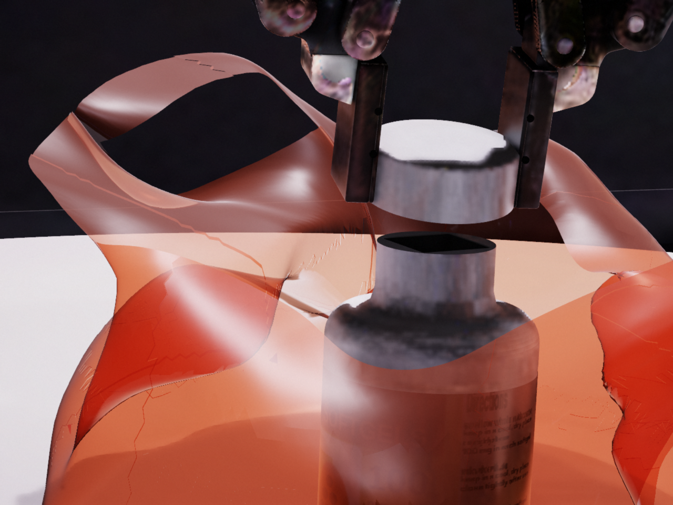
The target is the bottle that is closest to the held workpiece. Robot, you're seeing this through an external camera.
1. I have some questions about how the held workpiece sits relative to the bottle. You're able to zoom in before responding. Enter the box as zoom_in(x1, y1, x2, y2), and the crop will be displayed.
zoom_in(340, 90, 590, 340)
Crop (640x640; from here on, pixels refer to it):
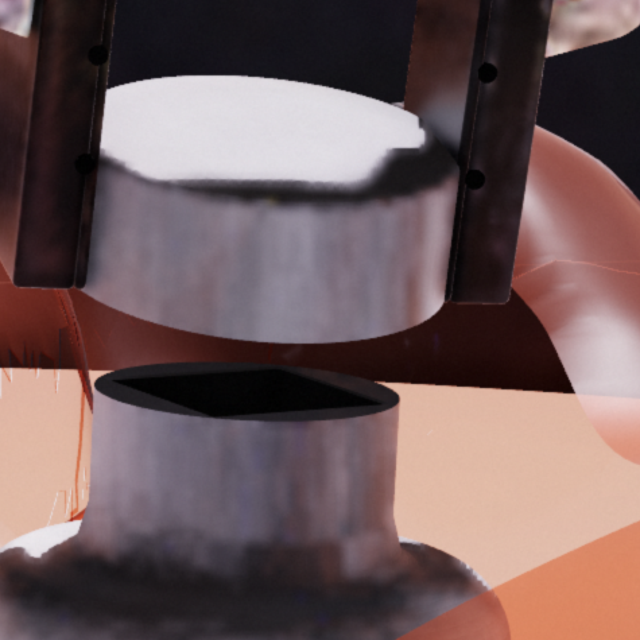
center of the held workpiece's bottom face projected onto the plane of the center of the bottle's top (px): x=245, y=387
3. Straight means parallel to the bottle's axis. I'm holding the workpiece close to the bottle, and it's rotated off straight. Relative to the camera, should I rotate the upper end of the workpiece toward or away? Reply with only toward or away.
away
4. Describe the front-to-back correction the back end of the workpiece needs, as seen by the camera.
Leaning away from the camera
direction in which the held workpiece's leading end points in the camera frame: [-0.08, 0.93, 0.37]
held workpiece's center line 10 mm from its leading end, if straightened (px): x=255, y=174
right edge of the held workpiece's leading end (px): x=445, y=292
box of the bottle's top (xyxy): [94, 360, 398, 421]
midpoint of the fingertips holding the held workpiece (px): x=241, y=271
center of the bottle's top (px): x=246, y=390
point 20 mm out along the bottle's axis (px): x=255, y=193
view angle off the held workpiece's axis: 70.3°
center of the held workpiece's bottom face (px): x=251, y=272
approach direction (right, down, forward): [-0.04, 0.98, 0.20]
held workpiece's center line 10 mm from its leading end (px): x=261, y=178
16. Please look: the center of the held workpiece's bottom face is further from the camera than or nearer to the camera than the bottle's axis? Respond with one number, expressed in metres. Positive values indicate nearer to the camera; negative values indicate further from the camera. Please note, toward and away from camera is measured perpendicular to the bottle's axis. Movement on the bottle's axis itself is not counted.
-0.0016
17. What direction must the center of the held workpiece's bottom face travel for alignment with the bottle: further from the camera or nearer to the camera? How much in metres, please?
nearer, 0.0016 m
